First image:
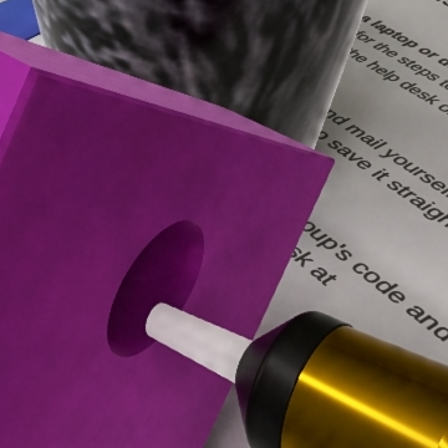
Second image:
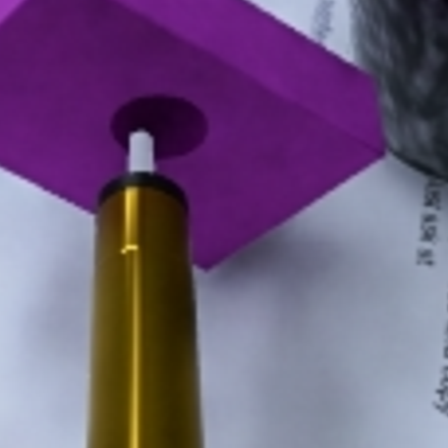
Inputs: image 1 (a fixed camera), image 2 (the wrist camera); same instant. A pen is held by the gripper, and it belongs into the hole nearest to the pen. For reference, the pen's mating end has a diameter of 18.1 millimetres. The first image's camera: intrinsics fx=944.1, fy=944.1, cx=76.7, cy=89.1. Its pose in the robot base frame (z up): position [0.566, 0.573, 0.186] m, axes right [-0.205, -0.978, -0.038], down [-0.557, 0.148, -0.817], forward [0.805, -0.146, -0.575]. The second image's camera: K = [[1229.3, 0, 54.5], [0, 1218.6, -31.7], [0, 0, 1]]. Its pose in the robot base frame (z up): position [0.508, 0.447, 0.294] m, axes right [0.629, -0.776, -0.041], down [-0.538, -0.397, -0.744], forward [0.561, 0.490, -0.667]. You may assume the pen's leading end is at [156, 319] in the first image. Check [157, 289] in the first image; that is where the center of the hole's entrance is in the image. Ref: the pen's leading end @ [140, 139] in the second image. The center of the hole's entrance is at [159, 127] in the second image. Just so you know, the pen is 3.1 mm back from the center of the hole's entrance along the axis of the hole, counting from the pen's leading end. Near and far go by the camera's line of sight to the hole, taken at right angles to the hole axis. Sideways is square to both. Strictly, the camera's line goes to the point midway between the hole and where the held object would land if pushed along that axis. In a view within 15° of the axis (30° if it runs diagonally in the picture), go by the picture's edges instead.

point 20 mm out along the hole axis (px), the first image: [280, 366]
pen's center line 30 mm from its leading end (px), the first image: [361, 419]
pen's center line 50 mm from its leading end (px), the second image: [143, 318]
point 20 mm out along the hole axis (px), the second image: [158, 201]
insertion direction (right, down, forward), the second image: [0.07, -0.67, 0.74]
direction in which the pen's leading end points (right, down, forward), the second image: [0.05, -0.54, 0.84]
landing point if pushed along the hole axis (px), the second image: [141, 128]
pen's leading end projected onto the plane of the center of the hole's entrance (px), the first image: [139, 308]

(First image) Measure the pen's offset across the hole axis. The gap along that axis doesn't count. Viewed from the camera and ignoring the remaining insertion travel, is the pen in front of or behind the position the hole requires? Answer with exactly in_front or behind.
in_front

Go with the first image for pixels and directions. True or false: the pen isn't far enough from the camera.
True

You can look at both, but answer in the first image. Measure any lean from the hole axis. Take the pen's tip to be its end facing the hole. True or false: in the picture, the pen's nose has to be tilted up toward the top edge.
True

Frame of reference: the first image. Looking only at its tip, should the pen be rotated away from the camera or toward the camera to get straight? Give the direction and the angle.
Toward the camera, 7°

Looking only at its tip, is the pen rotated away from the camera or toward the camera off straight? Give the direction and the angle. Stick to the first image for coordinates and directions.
Away from the camera, 7°

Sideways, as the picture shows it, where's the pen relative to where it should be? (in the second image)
Too far left

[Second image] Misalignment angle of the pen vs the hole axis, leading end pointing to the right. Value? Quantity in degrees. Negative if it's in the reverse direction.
-1
